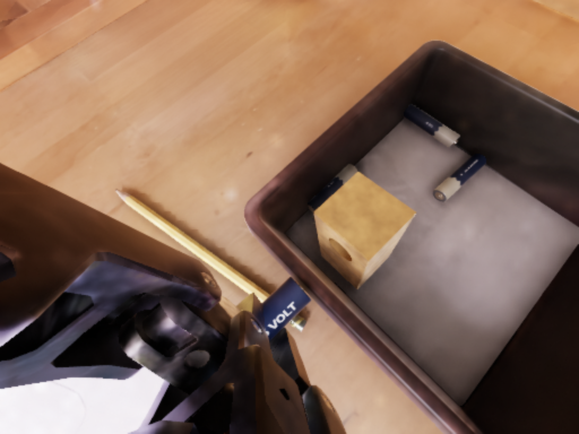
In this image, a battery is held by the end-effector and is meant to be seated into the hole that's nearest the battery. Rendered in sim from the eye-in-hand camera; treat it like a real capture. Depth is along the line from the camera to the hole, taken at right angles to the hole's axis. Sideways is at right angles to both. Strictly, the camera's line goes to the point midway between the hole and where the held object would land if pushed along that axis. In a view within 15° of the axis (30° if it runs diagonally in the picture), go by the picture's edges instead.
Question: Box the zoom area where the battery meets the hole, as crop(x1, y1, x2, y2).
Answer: crop(260, 190, 420, 350)
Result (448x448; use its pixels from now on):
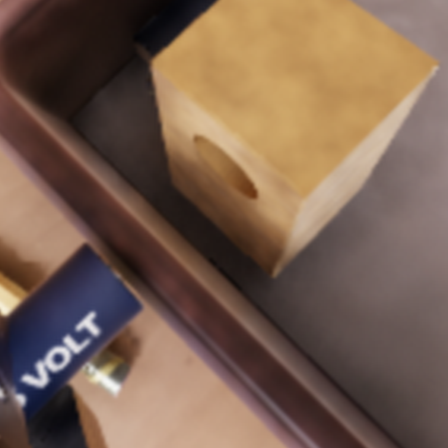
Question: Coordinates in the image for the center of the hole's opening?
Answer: (224, 166)
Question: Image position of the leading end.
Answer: (115, 273)
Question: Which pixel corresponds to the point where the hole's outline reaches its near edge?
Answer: (232, 158)
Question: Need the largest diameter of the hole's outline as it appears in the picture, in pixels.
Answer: 90
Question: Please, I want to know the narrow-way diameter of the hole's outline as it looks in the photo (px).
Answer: 21
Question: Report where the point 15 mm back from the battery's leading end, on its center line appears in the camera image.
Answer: (45, 339)
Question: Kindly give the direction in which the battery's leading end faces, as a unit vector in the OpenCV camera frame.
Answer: [0.74, -0.66, 0.14]
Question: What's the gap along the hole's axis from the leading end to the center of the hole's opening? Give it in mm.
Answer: 26 mm
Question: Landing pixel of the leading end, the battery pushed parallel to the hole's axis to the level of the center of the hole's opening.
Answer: (226, 165)
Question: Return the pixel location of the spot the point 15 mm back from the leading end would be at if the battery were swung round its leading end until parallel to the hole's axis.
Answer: (46, 340)
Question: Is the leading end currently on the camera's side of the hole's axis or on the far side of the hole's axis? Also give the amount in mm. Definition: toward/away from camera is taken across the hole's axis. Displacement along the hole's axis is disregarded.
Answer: Hard to tell from this view: probably between 7 mm to the camera's side and 3 mm to the far side. I'd look again from closer, or from another side.
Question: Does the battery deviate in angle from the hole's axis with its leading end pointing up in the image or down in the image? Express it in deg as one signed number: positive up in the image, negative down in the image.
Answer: -1
